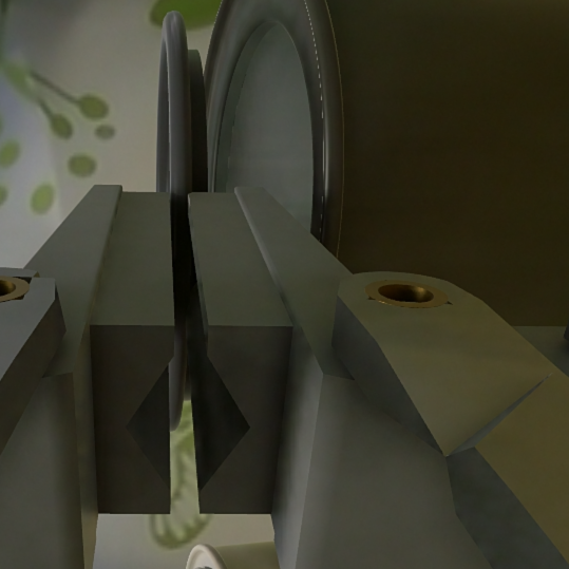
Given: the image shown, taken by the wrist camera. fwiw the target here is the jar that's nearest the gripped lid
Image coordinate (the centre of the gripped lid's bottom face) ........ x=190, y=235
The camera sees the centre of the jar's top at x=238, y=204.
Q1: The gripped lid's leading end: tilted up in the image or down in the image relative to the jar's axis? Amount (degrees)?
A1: down, 1 degree

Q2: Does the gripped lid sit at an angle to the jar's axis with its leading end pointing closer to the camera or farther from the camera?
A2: closer

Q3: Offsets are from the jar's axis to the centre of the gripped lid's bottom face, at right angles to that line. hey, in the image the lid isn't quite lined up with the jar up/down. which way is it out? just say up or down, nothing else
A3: down

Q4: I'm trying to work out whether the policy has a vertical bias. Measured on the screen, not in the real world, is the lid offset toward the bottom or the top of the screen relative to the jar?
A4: Bottom

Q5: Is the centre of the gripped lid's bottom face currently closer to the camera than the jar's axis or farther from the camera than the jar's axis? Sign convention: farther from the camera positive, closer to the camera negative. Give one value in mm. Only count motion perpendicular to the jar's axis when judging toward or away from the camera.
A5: -8.2

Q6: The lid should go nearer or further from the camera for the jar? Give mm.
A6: Further, 8.2 mm.
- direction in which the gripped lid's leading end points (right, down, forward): [1.00, 0.00, 0.05]
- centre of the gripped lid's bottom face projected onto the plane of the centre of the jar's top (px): x=247, y=234
